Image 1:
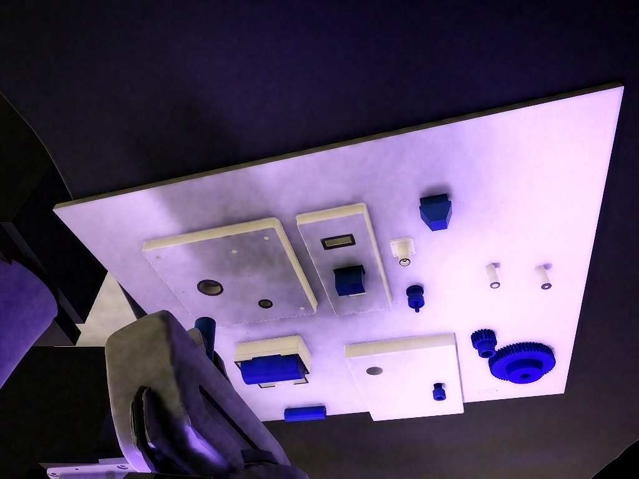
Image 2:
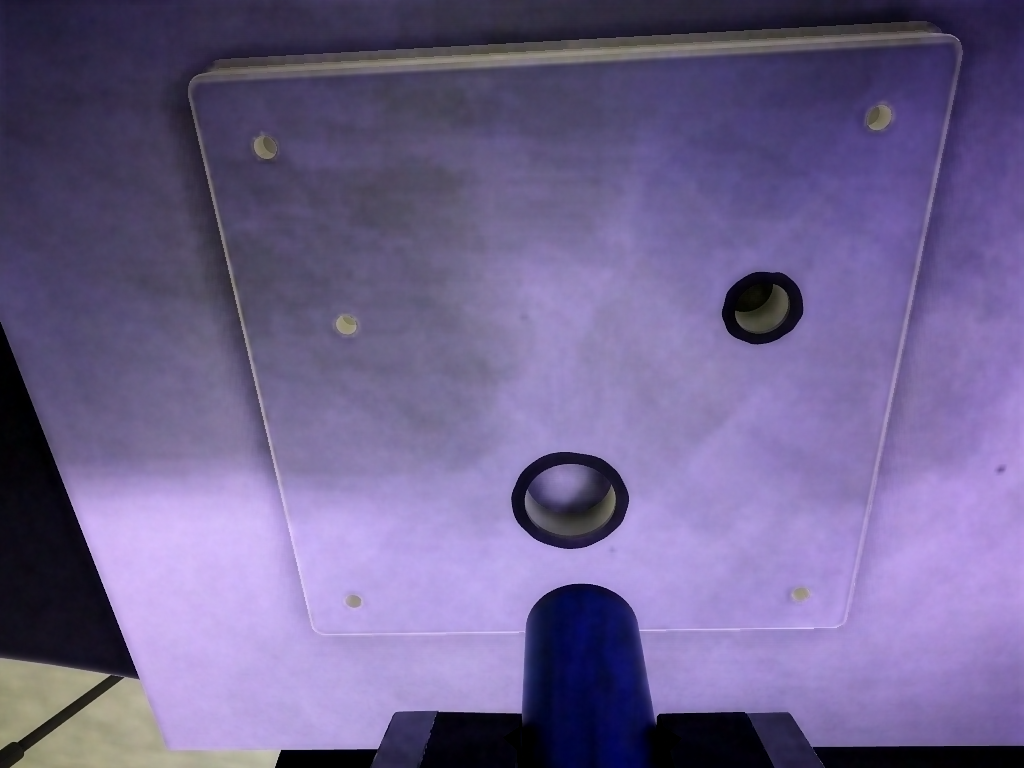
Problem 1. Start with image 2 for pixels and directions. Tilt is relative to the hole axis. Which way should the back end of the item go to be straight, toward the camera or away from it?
Away from the camera, by 7°.
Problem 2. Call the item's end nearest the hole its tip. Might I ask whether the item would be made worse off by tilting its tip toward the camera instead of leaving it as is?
No
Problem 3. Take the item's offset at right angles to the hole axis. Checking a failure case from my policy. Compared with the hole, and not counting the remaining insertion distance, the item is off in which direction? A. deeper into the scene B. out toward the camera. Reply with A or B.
B
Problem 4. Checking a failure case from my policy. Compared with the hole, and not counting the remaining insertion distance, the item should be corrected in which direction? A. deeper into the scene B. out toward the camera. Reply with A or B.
A
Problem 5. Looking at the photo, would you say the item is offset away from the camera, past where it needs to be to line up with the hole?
No
